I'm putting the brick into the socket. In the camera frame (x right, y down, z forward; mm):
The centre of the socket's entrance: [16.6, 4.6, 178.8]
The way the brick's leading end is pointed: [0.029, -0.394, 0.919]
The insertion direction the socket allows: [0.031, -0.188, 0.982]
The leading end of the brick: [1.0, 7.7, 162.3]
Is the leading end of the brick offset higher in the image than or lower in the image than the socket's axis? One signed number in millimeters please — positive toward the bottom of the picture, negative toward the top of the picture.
0.0

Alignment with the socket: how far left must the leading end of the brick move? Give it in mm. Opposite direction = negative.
-15.0

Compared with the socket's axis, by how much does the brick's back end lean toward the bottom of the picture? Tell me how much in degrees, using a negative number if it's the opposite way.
12
